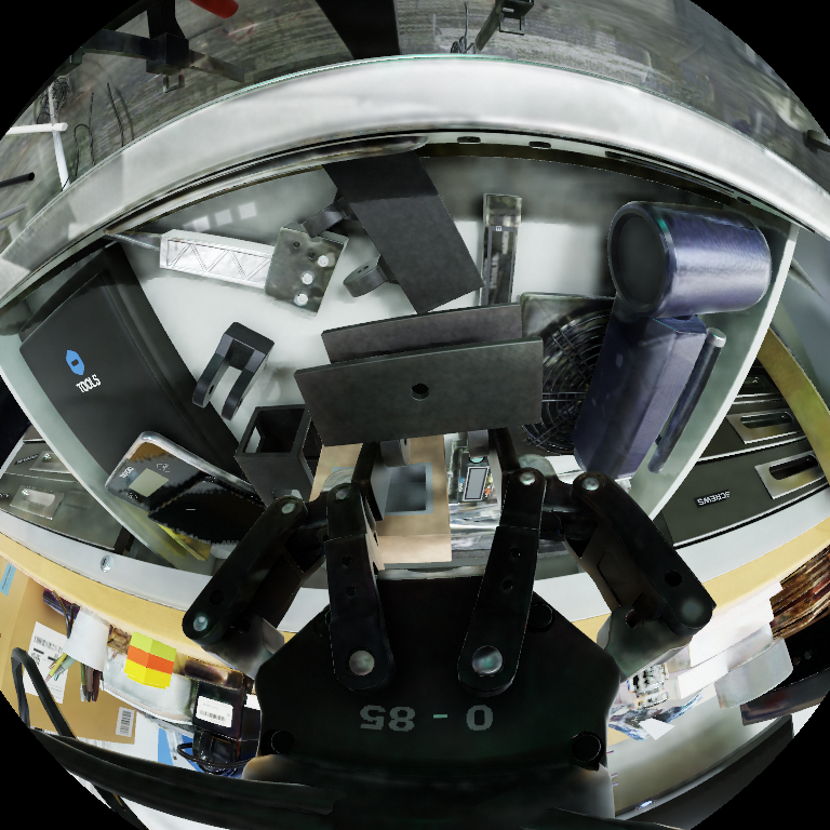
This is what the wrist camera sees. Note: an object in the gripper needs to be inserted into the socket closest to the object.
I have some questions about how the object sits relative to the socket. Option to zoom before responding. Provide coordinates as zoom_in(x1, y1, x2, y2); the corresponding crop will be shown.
zoom_in(290, 220, 710, 640)
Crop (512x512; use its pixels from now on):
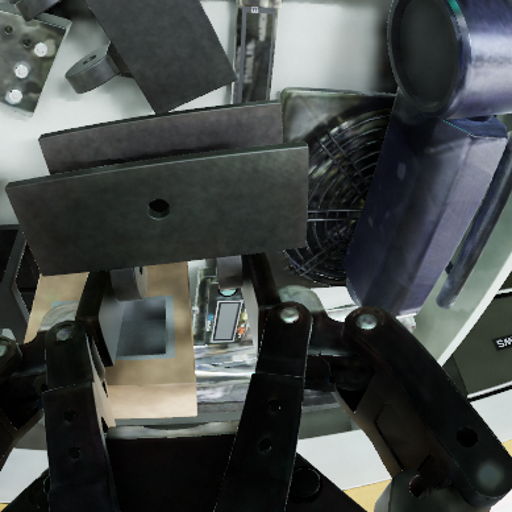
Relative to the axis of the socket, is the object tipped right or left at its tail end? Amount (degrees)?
left, 4°
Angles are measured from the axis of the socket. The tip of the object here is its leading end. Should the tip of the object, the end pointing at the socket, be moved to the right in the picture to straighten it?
No
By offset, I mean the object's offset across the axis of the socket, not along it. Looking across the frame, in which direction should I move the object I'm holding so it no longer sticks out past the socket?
To the left.
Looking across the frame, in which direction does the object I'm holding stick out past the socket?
To the right.
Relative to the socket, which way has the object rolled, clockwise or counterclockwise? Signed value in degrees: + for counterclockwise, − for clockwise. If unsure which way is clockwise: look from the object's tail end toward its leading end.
-1
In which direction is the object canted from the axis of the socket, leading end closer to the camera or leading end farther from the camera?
closer
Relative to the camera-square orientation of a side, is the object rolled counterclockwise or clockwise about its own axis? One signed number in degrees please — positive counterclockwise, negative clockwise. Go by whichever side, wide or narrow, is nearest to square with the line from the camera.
-7
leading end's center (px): (182, 286)
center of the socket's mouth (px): (108, 328)
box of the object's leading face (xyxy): [124, 270, 242, 303]
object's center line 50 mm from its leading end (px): (157, 157)
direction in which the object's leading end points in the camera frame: [0.18, 0.77, 0.61]
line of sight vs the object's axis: 45°
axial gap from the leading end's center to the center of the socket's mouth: 18.1 mm
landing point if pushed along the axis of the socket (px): (184, 317)
